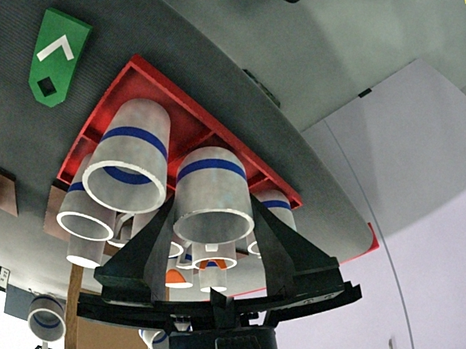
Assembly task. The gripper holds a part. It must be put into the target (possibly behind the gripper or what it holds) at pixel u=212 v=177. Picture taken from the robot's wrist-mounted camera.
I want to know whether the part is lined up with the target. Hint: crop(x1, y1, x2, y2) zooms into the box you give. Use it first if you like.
crop(70, 50, 300, 280)
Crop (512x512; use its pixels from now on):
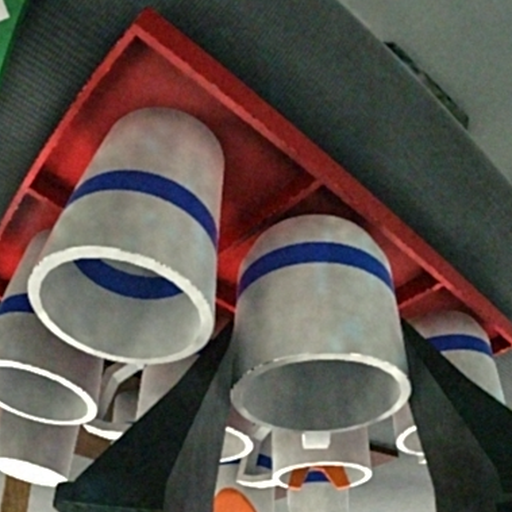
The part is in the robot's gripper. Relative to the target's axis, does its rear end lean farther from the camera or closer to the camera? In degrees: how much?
0.8° closer
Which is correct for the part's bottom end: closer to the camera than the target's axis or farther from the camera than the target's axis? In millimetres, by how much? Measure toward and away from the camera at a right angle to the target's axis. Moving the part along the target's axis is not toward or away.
19 mm closer
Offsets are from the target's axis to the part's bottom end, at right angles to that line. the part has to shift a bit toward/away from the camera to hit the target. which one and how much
away, 19 mm
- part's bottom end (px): [313, 261]
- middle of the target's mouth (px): [317, 283]
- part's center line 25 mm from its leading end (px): [316, 314]
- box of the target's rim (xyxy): [190, 183, 441, 350]
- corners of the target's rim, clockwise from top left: [190, 283], [323, 183], [441, 282], [314, 350]
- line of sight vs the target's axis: 51.1°
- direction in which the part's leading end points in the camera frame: [-0.10, -0.76, 0.64]
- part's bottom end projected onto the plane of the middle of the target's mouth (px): [313, 251]
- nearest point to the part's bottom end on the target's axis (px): [317, 292]
